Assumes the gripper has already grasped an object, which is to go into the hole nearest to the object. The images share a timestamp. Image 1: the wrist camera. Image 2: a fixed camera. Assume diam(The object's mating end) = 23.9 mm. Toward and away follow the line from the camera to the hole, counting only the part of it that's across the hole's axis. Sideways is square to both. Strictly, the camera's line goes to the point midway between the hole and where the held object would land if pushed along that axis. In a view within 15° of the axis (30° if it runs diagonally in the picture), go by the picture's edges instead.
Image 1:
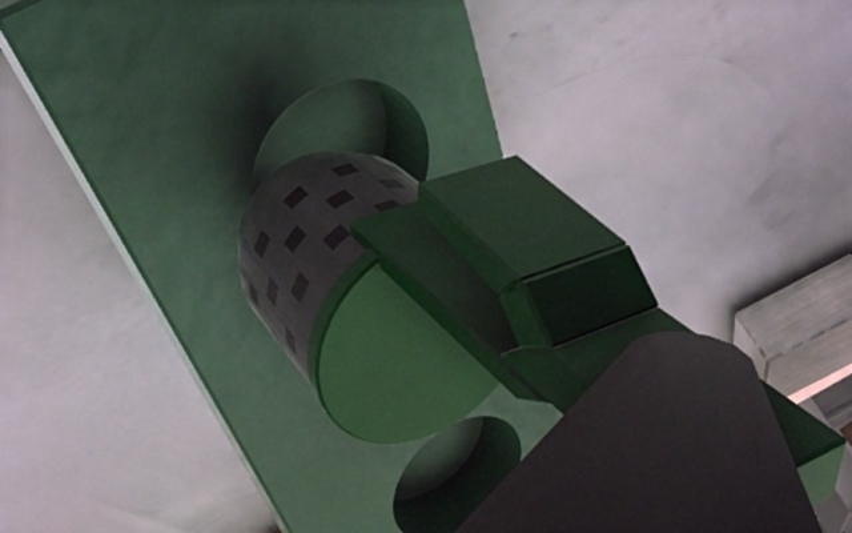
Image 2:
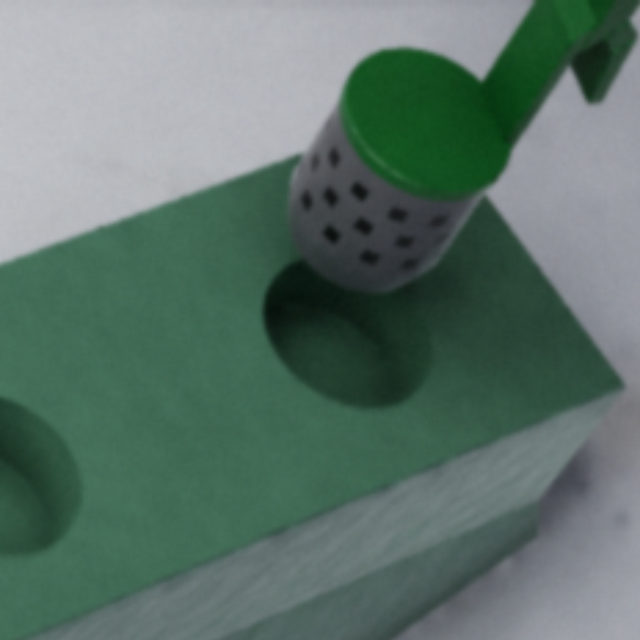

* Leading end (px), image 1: (316,228)
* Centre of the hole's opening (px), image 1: (344,174)
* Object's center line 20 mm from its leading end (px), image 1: (394,306)
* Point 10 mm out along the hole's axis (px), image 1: (380,203)
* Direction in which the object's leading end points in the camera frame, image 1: [-0.50, -0.44, 0.75]
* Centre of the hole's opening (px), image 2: (348,331)
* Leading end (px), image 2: (352,236)
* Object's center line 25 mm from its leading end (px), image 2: (422,129)
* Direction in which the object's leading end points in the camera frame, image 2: [-0.34, 0.52, 0.78]
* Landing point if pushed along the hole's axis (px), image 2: (323,279)
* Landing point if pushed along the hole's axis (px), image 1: (281,194)
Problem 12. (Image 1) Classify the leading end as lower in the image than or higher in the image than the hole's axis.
Lower
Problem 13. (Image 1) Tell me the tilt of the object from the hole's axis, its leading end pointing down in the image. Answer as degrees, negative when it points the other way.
-1
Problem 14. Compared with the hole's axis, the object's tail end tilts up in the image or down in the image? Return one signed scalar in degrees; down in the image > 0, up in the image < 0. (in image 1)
1
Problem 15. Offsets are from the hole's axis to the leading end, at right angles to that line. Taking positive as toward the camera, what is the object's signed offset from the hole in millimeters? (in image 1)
+5.3 mm
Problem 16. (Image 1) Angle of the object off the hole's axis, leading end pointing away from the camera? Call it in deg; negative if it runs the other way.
0
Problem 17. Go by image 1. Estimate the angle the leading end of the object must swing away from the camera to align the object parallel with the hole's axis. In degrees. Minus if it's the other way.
0
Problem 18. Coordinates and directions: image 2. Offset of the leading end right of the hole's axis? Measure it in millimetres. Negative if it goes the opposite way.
-7.1
